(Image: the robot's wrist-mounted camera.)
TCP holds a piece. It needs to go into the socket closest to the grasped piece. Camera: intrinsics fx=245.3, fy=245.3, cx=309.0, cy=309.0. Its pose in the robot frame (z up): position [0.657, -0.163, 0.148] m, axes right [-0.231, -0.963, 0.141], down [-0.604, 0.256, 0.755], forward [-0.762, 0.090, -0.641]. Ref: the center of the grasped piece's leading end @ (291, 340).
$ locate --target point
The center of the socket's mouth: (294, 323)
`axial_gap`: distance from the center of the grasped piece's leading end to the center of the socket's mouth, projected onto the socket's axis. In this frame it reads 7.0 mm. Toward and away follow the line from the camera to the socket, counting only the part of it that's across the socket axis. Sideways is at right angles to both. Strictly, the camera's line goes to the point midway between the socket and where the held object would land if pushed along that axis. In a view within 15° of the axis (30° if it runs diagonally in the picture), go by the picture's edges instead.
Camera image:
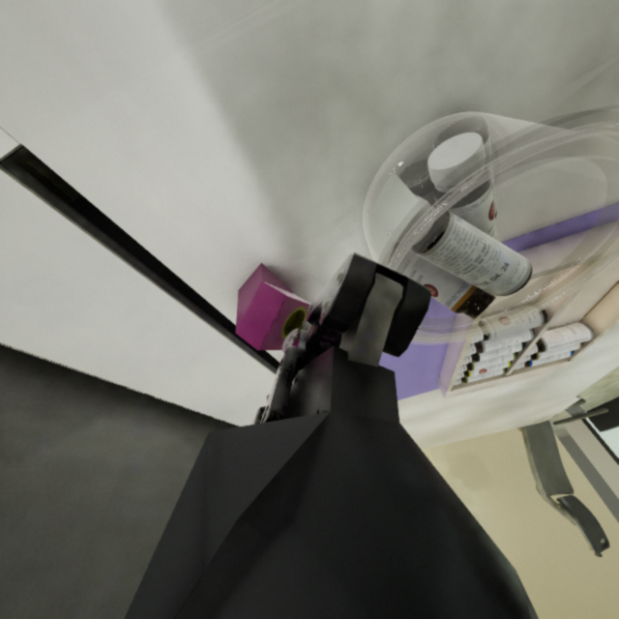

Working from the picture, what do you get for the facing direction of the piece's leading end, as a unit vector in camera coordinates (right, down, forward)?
[-0.77, -0.44, 0.46]
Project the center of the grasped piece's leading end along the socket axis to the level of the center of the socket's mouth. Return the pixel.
(284, 335)
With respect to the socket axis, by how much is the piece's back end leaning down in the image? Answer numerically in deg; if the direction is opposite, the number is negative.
-1
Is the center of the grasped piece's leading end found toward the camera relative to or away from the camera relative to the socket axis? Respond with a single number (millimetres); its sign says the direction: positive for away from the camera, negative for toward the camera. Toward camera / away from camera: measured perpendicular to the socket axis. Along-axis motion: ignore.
-2
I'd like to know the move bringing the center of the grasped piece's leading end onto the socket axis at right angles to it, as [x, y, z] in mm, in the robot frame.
[1.4, -8.8, -7.8]
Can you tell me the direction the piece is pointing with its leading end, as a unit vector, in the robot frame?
[0.09, 0.67, -0.73]
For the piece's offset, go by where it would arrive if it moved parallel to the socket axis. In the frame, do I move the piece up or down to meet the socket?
up
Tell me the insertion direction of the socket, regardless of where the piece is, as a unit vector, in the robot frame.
[0.12, 0.67, -0.74]
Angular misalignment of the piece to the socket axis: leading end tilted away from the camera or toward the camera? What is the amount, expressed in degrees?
Away, 1°
